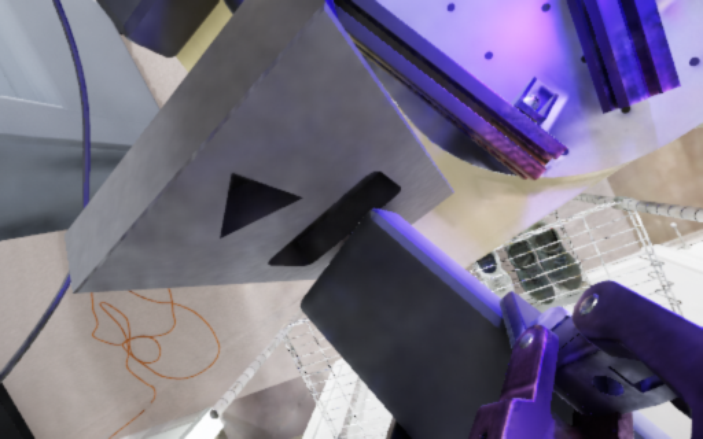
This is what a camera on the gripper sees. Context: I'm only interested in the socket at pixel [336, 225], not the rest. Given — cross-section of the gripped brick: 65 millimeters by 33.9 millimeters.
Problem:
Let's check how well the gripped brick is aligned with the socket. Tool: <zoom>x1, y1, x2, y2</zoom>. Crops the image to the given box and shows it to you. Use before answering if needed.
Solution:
<zoom>160, 19, 580, 439</zoom>
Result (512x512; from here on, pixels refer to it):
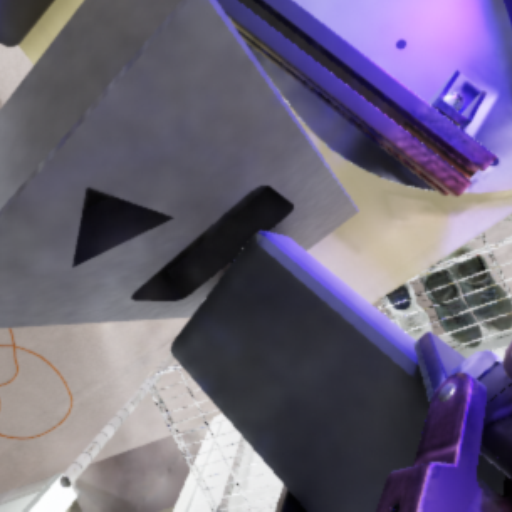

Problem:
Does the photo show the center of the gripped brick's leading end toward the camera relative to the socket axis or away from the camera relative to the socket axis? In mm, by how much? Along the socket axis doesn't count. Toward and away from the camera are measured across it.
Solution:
Away, 19.3 mm

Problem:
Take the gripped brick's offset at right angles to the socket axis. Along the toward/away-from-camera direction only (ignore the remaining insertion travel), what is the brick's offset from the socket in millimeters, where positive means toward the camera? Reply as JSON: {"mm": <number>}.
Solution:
{"mm": -19.3}

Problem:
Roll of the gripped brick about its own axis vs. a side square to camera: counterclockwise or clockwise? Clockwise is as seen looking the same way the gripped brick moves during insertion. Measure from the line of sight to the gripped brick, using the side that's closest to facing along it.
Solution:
Counterclockwise

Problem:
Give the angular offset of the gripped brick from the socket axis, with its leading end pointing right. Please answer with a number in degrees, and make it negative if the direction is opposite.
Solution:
-15

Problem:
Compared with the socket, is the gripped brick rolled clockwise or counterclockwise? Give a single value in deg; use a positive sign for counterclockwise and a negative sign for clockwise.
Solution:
3

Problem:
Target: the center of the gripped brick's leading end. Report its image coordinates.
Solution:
[225, 287]

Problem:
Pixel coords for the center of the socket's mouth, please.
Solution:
[215, 252]

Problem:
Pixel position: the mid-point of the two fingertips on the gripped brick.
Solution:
[379, 416]

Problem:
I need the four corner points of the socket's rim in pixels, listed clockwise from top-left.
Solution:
[124, 300], [262, 180], [297, 207], [182, 301]

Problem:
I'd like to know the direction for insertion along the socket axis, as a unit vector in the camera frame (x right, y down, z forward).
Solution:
[-0.49, -0.78, 0.39]

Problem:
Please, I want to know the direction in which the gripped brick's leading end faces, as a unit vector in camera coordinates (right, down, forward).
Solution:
[-0.69, -0.62, 0.37]

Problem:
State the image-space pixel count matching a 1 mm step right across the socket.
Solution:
2.6

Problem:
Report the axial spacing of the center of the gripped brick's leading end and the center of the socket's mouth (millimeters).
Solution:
8.4 mm

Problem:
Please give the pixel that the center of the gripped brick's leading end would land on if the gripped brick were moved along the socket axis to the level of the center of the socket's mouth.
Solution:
[216, 271]
